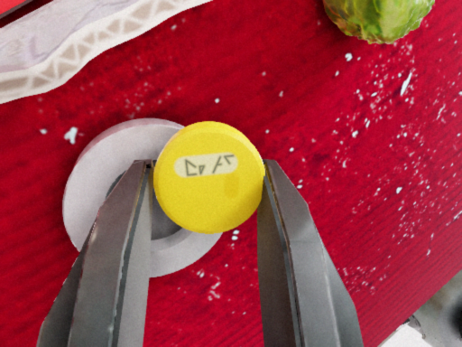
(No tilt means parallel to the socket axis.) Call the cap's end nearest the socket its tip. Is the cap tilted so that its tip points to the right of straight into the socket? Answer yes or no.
yes
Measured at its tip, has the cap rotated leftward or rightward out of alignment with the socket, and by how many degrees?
Rightward, 16°
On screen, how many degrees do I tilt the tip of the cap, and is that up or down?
4°, up
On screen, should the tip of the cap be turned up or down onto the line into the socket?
up
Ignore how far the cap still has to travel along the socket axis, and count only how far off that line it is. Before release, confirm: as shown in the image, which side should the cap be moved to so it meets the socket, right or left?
Left
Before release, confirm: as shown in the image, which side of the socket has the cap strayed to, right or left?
Right
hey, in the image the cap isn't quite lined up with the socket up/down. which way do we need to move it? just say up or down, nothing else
down
